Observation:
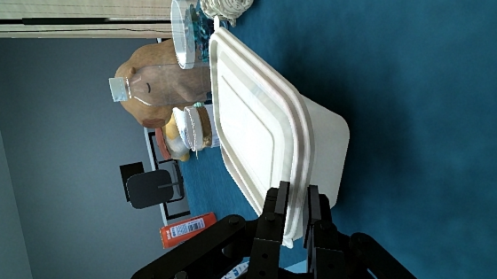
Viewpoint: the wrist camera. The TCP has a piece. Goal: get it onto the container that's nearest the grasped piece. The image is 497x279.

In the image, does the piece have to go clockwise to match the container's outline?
No.
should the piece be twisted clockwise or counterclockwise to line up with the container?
counterclockwise
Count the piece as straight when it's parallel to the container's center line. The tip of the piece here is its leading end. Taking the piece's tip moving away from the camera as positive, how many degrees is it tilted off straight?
-2°
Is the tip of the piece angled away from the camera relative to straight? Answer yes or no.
no
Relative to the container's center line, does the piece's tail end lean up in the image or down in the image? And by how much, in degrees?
3° down
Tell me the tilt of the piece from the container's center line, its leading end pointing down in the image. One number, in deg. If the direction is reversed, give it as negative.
-3
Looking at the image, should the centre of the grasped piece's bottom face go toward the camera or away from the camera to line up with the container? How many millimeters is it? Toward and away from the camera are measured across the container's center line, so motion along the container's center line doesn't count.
Unclear from this view: probably between 24.0 mm away and 36.0 mm away. A closer look or another angle would help.
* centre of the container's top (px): (248,146)
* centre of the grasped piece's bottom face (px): (250,124)
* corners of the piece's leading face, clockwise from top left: (213,11), (327,109), (293,256), (219,131)
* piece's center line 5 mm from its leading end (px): (245,125)
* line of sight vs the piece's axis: 70°
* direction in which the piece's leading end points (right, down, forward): [0.91, -0.24, 0.34]
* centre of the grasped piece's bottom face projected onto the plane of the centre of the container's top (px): (256,123)
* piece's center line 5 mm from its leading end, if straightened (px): (245,125)
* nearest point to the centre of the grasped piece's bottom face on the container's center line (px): (242,147)
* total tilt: 3°
